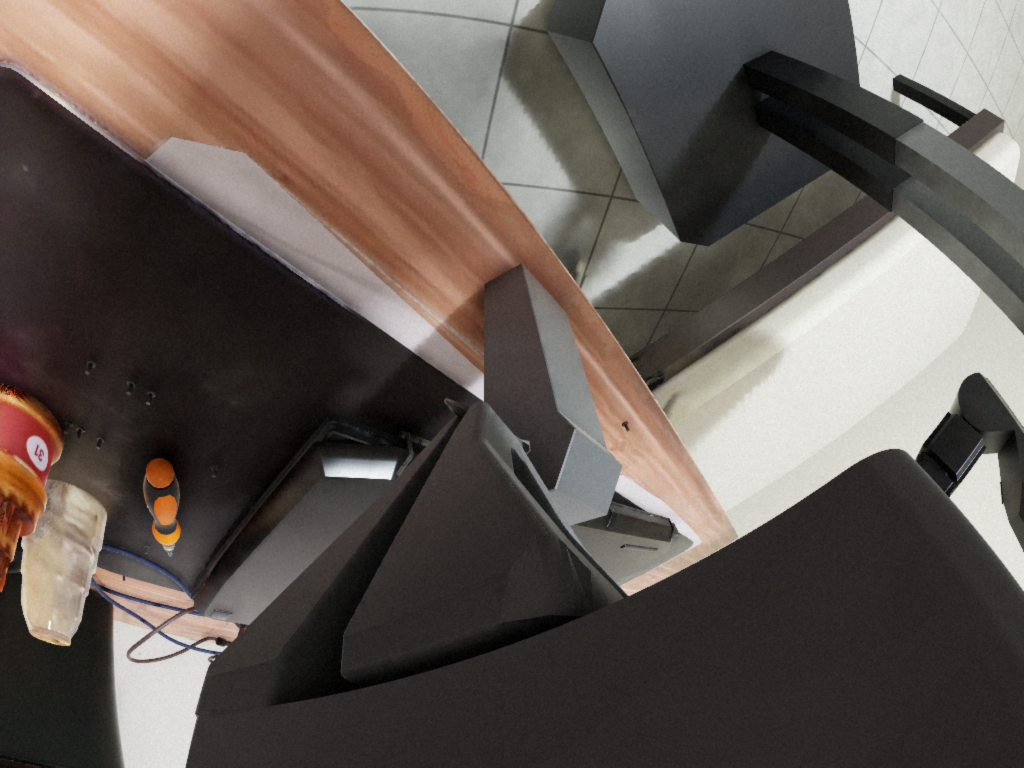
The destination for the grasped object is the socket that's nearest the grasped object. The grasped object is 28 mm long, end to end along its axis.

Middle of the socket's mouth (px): [521, 448]
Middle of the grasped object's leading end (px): [515, 446]
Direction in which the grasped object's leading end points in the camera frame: [0.54, 0.45, 0.71]
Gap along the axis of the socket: 5.7 mm
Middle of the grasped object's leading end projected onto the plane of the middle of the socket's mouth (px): [527, 453]
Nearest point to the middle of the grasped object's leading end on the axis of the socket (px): [510, 441]

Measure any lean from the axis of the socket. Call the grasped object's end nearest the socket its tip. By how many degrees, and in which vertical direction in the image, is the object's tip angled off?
2° down

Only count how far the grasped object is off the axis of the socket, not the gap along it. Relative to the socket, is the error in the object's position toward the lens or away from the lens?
Toward the lens

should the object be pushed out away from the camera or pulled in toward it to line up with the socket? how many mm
pushed out away from the camera, 2.5 mm
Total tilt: 2°
